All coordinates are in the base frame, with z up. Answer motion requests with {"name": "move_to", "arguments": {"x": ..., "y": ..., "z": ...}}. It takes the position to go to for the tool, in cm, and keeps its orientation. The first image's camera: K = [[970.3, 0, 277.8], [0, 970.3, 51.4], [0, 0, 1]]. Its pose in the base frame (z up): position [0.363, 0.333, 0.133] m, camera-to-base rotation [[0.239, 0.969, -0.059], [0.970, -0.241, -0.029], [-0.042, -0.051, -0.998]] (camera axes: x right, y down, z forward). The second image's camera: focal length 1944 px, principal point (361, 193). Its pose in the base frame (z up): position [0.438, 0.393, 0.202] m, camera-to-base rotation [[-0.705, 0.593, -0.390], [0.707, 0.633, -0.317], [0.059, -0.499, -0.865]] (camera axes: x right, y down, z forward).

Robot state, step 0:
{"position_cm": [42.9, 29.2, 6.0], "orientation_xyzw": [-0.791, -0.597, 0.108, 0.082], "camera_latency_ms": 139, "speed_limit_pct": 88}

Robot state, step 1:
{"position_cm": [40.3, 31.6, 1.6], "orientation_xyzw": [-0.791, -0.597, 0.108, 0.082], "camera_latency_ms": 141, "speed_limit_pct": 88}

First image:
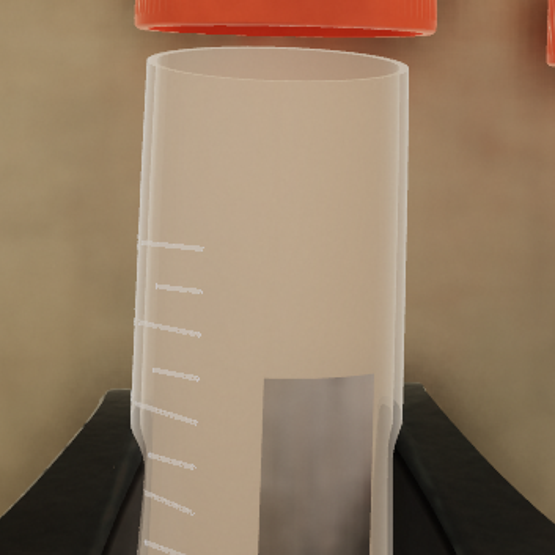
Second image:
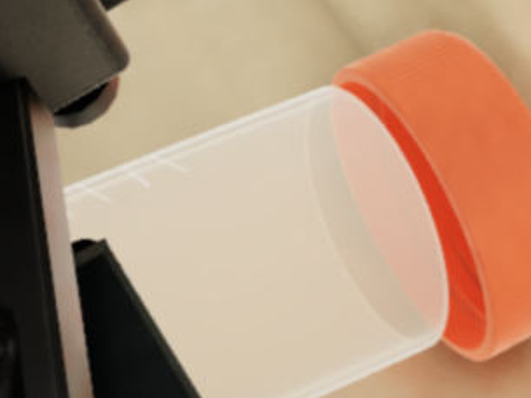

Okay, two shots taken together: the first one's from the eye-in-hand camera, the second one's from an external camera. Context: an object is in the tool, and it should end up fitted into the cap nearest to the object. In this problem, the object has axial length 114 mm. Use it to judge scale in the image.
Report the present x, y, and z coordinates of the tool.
[40.3, 31.6, 1.6]
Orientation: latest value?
[-0.791, -0.597, 0.108, 0.082]
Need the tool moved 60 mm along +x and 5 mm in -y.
{"name": "move_to", "arguments": {"x": 46.3, "y": 31.1, "z": 1.6}}
